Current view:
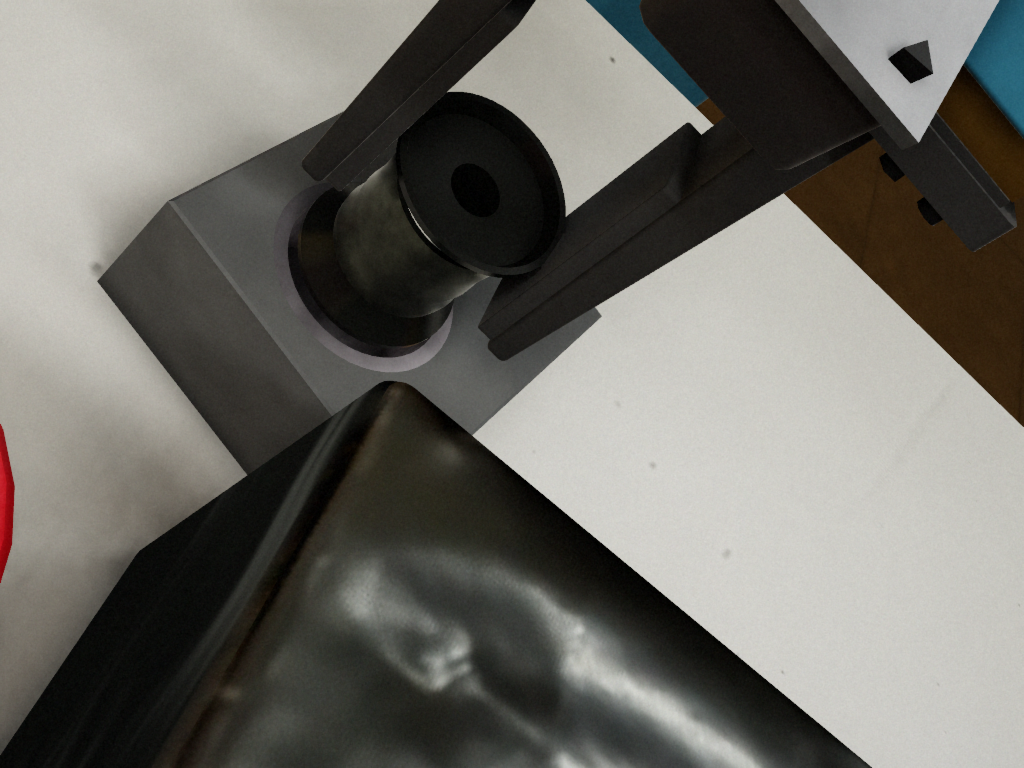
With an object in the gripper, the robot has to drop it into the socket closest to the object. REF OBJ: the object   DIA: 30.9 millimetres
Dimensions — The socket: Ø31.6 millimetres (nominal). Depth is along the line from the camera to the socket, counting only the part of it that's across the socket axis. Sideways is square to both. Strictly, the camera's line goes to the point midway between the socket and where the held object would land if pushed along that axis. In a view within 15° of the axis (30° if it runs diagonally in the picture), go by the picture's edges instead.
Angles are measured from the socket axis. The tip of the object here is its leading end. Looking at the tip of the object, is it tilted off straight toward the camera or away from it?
Away

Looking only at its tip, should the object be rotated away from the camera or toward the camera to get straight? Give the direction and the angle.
Toward the camera, 5°

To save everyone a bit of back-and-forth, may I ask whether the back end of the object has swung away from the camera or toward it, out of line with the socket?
Toward

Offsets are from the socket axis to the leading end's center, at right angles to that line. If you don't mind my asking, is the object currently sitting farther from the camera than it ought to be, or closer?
farther

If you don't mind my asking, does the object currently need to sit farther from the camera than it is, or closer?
closer

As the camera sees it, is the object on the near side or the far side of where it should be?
the far side
